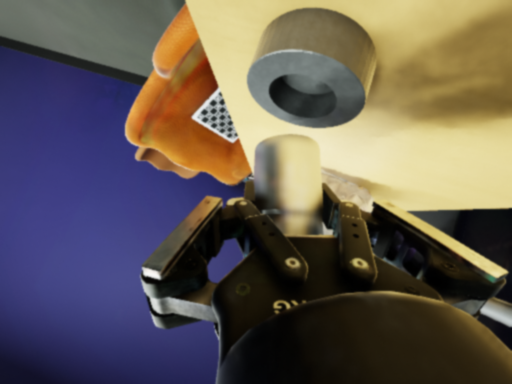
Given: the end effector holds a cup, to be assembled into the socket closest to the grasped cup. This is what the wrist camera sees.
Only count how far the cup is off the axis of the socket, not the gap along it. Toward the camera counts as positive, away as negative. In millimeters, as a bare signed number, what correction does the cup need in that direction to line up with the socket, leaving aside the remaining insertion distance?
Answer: 8
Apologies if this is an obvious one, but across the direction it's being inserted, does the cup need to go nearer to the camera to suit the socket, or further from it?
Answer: nearer
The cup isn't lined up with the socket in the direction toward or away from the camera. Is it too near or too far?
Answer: Too far
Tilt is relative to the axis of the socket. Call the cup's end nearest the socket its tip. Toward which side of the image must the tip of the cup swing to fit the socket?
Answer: Right
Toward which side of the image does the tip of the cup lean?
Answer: Left
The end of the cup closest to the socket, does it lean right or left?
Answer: It leans left.
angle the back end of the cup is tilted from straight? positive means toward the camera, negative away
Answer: +3°
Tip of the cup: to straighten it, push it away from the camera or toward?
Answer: Toward
